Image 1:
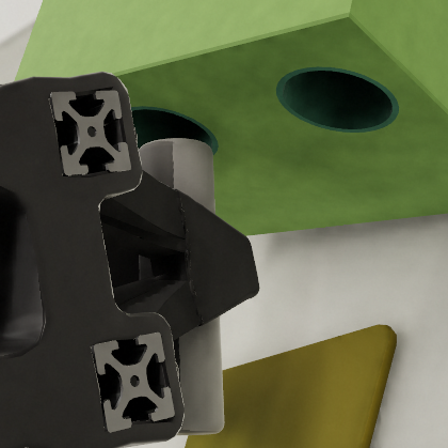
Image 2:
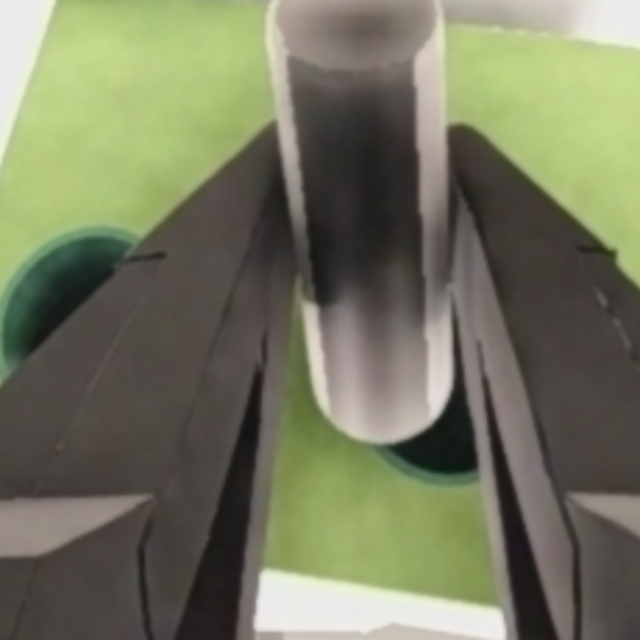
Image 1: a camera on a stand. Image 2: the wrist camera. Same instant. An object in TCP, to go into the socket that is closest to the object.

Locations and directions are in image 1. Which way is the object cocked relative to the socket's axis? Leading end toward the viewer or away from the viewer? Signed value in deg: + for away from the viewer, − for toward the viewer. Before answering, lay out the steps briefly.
If it were straight, the object would be seen about 64° from end-on
It's seen about 74° from end-on
Its back end leans 74 - 64 = 10° away from the viewer, so its leading end points toward the viewer
=> -10
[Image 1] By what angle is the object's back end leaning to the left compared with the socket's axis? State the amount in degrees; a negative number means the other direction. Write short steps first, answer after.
Leading end at (174, 146)
50 mm back along its center line: (182, 388)
If it were straight, that would be at (111, 371)
The difference has a component of 74.0 px to the right
At about 5.12 px/mm, that's 74.0 / 5.12 = 14.5 mm
Its back end leans asin(14.5 / 50) = 17° that way, so its leading end points to the left
=> -17
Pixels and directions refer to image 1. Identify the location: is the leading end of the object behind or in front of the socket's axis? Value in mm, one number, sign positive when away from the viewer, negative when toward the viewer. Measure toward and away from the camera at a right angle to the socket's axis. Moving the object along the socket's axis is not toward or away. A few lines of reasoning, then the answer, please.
Image 1: leading end at (174, 146), socket at (164, 135)
Image 2: leading end at (383, 381), socket at (446, 374)
Let g be the gap along the axis, d the offset away from image 1's camera, and s the offset to the right in image 1
s ≈ 2.6 mm
In image 1 it looks 1.7 mm out along the axis: 0.89 g + 0.45 d = 1.7
In image 2 it looks -7.3 mm across the axis (right is positive): 0.74 d - 0.68 s = -7.3
Solving: g = 5.7 mm, d = -7.5 mm
=> -7.5
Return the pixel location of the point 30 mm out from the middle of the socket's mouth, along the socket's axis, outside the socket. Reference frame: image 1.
(129, 260)
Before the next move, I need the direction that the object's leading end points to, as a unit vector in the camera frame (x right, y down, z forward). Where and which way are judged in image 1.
[-0.02, -0.96, 0.28]
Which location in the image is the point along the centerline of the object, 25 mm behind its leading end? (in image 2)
(372, 244)
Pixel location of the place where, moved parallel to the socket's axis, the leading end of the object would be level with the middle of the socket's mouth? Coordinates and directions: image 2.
(383, 392)
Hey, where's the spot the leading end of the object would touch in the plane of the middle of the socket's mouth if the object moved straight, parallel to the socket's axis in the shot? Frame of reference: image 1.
(180, 123)
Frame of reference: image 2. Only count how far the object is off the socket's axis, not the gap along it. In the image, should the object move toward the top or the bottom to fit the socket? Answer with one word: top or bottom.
top
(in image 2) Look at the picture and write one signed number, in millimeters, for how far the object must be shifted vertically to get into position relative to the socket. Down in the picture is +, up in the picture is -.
-1.9 mm
